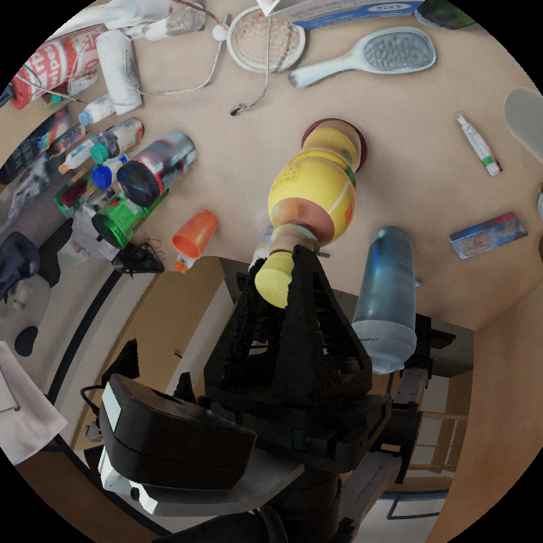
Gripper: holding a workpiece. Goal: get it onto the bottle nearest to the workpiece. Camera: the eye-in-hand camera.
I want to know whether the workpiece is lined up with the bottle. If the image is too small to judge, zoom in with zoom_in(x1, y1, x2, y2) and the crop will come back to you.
zoom_in(230, 210, 330, 310)
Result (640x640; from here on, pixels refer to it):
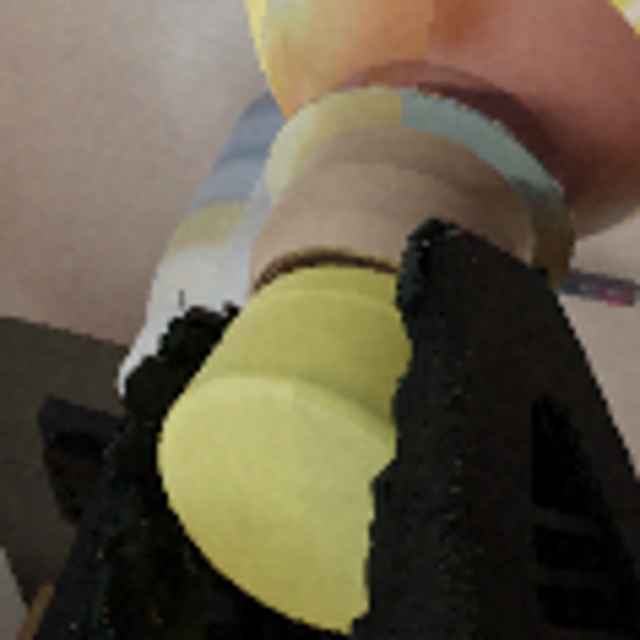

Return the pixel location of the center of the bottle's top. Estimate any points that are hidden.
[368, 334]

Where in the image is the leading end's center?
[379, 400]

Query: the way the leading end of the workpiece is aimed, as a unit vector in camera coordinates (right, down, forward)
[0.44, -0.61, 0.66]

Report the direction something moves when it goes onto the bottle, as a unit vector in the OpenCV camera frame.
[0.35, -0.78, 0.52]

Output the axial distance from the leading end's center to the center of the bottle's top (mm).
6

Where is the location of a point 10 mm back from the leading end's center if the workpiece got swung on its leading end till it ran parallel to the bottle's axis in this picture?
[344, 487]

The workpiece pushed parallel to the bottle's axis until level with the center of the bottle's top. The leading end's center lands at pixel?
[398, 352]

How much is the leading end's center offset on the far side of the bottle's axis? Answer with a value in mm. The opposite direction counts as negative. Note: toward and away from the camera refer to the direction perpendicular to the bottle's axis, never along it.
1

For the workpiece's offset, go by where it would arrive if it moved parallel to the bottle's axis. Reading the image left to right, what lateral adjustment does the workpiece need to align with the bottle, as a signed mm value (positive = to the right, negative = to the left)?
-3 mm

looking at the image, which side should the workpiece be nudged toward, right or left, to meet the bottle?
left

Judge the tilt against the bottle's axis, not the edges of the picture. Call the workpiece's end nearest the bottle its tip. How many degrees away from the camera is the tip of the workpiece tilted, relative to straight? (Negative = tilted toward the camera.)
11°

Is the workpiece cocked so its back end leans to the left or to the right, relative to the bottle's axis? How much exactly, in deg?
8 deg left
